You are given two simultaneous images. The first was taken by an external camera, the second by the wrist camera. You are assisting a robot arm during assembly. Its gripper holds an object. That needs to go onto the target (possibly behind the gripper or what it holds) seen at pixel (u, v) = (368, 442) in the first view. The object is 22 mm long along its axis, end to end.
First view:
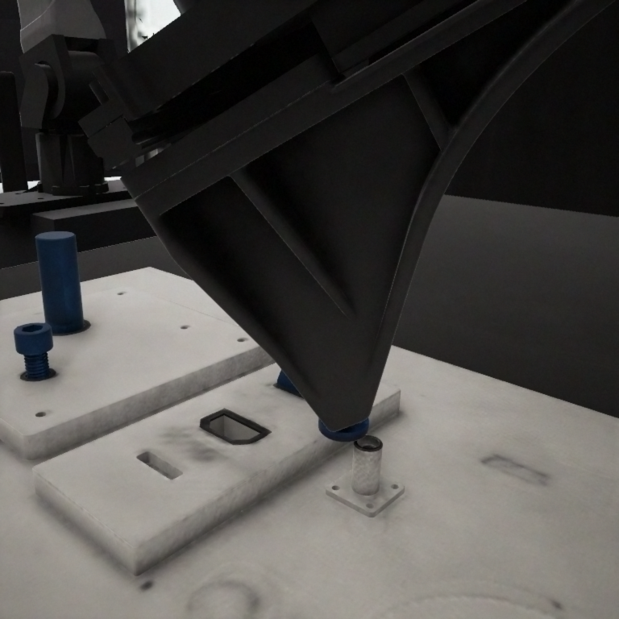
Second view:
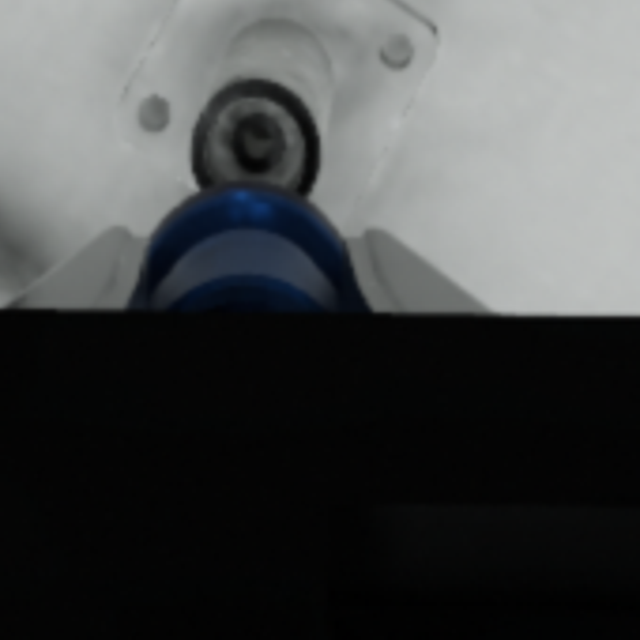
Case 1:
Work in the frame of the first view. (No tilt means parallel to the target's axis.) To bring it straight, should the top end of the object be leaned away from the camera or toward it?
Lean it 5.4 degrees away from the camera.

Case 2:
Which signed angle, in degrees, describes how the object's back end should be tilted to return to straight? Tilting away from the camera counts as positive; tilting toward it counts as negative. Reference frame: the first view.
+5.4°

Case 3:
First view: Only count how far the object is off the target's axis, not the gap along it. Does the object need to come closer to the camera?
Yes.

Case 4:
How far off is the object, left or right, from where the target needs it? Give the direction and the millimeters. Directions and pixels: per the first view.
7.4 mm left

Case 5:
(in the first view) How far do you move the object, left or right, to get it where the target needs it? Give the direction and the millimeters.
7.4 mm right

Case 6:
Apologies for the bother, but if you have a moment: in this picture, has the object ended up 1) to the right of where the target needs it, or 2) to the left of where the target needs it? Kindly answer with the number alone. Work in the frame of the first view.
2
